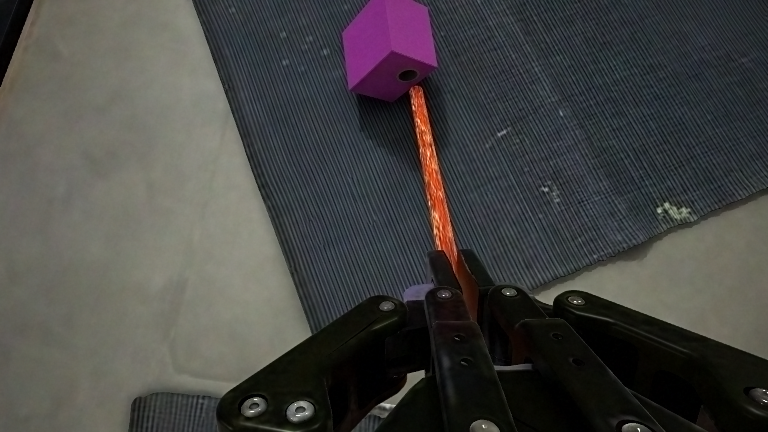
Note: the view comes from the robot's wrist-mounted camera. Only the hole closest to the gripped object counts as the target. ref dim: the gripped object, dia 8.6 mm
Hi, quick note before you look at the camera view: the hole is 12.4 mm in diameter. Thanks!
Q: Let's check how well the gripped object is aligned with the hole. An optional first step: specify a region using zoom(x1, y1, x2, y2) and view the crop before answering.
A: zoom(350, 50, 450, 150)
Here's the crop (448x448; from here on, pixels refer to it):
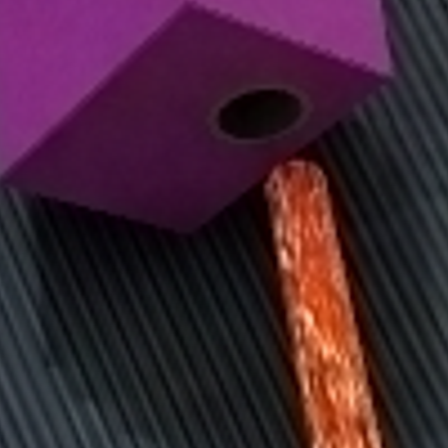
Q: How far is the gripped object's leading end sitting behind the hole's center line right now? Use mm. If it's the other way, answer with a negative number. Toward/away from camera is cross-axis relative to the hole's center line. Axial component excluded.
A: 5.4
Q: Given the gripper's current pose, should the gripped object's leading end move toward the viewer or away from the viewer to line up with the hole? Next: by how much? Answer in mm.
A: toward, 5.4 mm
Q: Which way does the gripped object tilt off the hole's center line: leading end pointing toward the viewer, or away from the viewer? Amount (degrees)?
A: away, 28°
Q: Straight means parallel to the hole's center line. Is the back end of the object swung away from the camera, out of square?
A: No
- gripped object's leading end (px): [295, 184]
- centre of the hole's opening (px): [259, 114]
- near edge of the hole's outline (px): [255, 90]
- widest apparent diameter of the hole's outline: 87 px
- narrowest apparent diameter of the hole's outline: 47 px
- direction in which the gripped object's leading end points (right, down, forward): [-0.05, -0.75, 0.66]
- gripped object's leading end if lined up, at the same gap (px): [268, 170]
